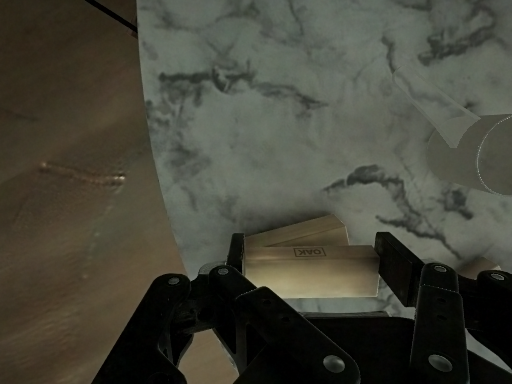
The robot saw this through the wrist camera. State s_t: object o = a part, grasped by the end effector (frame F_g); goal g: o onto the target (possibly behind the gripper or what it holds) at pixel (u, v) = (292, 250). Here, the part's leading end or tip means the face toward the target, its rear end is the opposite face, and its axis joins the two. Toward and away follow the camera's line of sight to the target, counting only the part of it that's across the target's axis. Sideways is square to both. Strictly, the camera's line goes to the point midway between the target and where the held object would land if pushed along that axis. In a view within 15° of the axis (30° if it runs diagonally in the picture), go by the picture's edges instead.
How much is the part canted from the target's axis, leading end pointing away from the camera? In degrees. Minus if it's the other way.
-3
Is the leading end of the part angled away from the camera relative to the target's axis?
no
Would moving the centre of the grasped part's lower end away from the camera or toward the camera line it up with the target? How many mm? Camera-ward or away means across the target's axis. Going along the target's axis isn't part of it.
toward, 4.6 mm
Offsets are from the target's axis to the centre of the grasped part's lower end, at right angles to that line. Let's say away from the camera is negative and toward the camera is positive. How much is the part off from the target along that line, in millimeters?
-4.6 mm
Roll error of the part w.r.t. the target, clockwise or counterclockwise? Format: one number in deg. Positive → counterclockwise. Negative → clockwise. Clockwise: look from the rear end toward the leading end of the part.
-13
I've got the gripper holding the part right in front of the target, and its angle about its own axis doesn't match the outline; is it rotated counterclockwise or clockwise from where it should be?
It's rotated 13° clockwise from where it should be.
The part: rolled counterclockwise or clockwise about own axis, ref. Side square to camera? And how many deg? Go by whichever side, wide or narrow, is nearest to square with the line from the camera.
clockwise, 17°
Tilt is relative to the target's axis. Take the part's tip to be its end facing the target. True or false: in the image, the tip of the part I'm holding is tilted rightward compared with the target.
True
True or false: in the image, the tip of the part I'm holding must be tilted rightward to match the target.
False
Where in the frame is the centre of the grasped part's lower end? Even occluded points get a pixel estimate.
(306, 264)
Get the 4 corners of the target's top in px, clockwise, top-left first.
(232, 255), (346, 225), (350, 246), (238, 275)
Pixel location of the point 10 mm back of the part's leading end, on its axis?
(309, 274)
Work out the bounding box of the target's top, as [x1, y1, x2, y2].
[232, 225, 350, 275]
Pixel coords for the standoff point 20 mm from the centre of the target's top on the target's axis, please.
(298, 265)
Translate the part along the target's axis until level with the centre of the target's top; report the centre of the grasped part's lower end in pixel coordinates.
(301, 253)
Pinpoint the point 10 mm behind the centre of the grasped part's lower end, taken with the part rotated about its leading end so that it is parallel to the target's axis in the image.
(310, 273)
